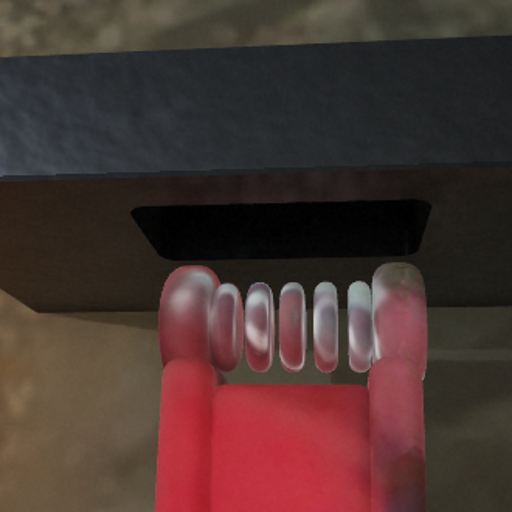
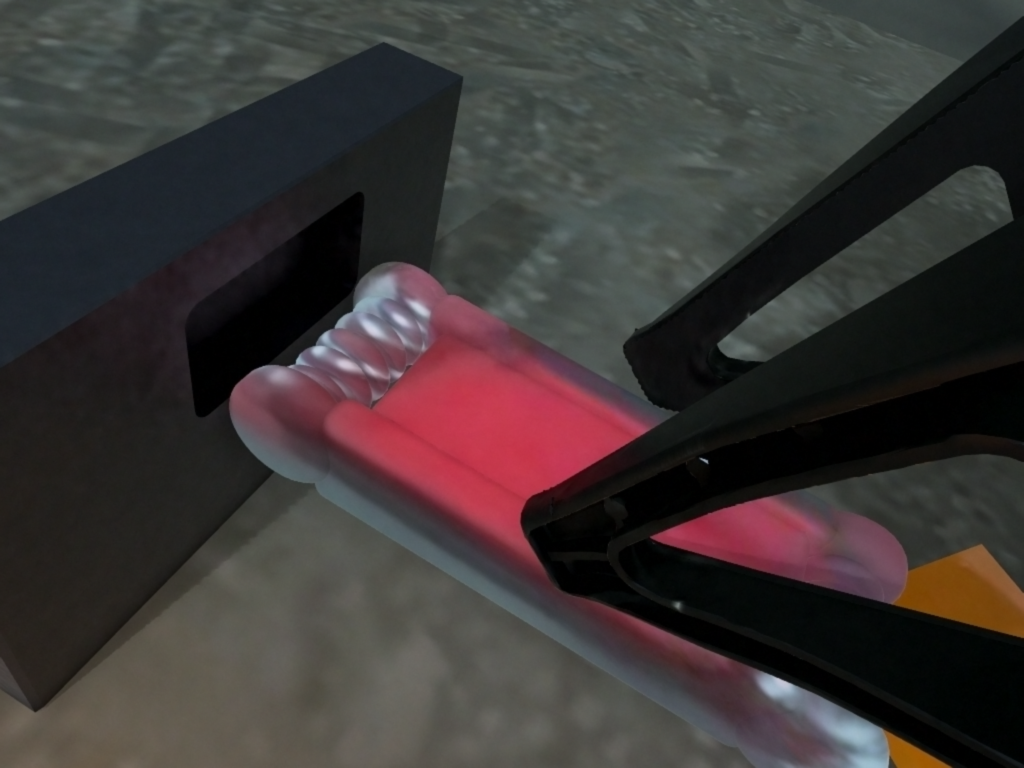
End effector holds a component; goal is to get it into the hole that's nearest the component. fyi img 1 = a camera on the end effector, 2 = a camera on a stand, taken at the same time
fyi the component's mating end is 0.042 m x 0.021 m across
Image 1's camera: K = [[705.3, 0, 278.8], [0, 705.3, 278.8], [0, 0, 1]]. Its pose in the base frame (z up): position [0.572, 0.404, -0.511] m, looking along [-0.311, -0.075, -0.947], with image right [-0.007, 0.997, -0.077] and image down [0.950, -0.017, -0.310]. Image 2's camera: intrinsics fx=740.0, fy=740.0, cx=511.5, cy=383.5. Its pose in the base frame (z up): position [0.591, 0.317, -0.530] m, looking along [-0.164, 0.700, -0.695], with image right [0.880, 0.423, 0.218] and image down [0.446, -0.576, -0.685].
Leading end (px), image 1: [294, 266]
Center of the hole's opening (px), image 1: [283, 233]
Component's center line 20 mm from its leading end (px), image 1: [293, 384]
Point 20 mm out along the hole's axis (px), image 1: [282, 356]
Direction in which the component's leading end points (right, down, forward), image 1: [0.01, -0.97, 0.26]
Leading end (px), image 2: [303, 336]
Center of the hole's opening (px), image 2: [286, 298]
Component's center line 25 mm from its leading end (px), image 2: [422, 405]
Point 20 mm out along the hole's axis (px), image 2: [386, 350]
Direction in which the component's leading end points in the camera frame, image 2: [-0.86, -0.49, 0.13]
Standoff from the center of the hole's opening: 2.8 mm
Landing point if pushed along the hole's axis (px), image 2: [291, 329]
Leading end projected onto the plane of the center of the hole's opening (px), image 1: [294, 251]
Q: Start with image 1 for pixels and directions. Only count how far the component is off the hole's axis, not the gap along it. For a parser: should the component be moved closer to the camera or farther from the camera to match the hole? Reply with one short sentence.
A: It should be moved closer to the camera.
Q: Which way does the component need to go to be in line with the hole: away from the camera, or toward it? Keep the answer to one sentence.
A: It needs to go toward the camera.
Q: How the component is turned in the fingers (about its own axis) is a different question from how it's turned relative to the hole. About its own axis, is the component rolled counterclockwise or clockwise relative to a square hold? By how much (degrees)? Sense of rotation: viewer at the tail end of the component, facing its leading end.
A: Counterclockwise, 4°
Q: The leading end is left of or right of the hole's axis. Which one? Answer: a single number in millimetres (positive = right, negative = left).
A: +2.0
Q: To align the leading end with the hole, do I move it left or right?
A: Left
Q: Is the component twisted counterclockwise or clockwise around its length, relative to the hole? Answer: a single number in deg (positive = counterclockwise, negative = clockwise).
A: +1
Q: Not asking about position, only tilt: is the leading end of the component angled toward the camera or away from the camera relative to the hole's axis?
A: Toward
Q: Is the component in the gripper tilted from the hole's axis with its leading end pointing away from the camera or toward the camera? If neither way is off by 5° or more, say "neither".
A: neither
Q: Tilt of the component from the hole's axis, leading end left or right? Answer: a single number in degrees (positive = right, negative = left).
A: 0
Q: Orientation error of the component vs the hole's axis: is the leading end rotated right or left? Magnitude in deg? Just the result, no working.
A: 0°
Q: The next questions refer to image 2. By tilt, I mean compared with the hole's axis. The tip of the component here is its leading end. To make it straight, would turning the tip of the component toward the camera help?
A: No
